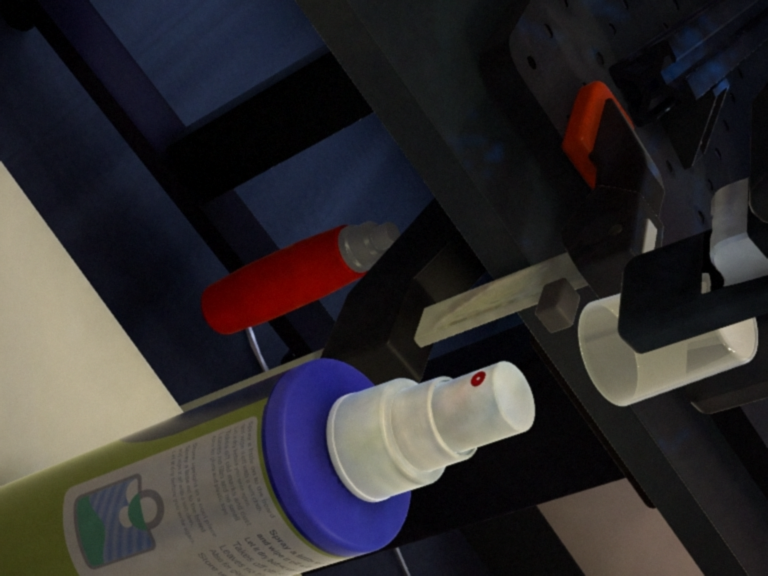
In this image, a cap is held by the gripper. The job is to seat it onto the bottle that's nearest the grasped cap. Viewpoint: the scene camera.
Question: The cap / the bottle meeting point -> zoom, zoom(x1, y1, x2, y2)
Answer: zoom(440, 200, 710, 470)
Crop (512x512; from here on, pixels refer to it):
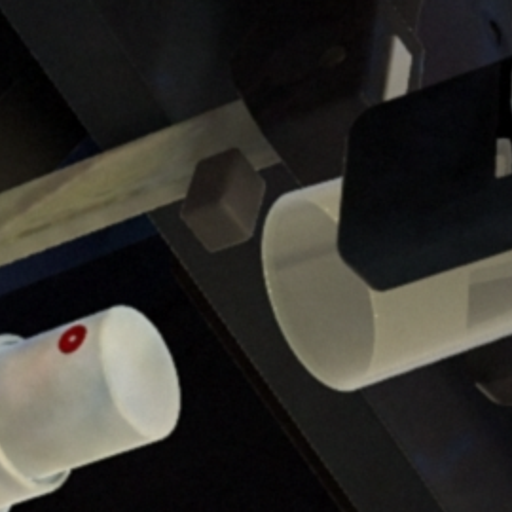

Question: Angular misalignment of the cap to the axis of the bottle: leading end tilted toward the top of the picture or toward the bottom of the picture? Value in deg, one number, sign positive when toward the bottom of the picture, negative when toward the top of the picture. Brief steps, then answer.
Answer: Leading end at (320, 291)
10 mm back along its center line: (393, 267)
If it were straight, that would be at (394, 265)
The difference has a component of 1.9 px toward the bottom of the picture
At about 8.64 px/mm, that's 1.9 / 8.64 = 0.2 mm
Its rear end leans asin(0.2 / 10) = 1° that way, so its leading end points toward the top of the picture
Final answer: -1

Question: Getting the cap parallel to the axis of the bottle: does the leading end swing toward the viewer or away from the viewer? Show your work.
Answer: If it were straight, the cap would be seen about 64° from end-on
It's seen about 61° from end-on
Its rear end leans 64 - 61 = 3° toward the viewer, so its leading end points away from the viewer
Final answer: Toward

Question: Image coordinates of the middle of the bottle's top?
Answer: (143, 370)

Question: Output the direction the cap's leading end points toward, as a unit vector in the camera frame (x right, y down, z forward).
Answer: [-0.75, 0.30, 0.59]

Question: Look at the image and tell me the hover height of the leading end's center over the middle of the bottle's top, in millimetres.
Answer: 26.0

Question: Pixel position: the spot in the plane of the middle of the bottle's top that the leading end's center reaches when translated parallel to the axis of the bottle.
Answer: (141, 354)
